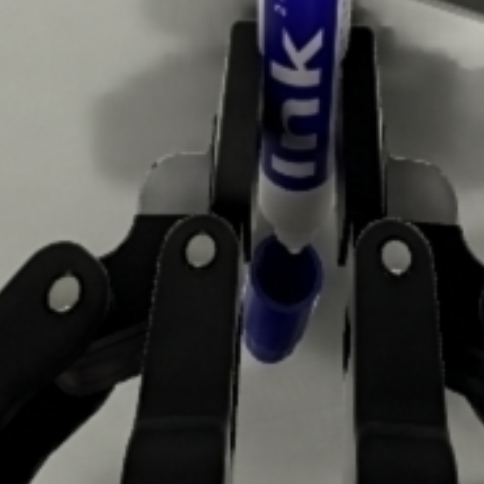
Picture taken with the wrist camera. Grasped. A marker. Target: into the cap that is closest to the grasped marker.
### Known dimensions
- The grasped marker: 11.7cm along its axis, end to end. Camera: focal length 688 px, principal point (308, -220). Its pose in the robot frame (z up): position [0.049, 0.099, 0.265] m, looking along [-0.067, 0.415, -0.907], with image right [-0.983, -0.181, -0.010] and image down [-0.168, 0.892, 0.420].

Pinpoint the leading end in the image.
(294, 244)
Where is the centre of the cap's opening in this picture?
(286, 270)
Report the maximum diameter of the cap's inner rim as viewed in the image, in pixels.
66 px
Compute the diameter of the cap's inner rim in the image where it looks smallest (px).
59 px
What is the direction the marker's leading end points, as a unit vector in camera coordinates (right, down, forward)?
[-0.04, 0.90, 0.42]
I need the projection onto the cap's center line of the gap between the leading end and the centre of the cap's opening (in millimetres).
10.5 mm
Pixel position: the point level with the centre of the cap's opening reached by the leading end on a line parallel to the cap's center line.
(287, 271)
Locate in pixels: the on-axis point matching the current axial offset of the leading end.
(293, 244)
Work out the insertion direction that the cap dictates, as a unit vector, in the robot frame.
[0.00, 1.00, 0.00]
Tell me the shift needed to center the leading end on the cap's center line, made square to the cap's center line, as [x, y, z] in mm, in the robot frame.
[0.3, 0.0, -0.1]
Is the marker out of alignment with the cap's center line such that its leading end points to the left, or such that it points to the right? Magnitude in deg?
Right, 8°
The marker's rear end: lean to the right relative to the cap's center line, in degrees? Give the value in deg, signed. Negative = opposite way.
-8
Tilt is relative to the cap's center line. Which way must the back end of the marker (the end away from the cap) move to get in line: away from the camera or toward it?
Away from the camera
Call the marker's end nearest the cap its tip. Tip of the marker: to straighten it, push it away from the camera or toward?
Toward
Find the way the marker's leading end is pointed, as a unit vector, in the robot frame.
[-0.14, 0.99, 0.00]
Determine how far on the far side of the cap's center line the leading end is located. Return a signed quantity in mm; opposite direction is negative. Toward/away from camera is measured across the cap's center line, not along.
0.0
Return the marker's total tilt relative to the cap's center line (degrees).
8°
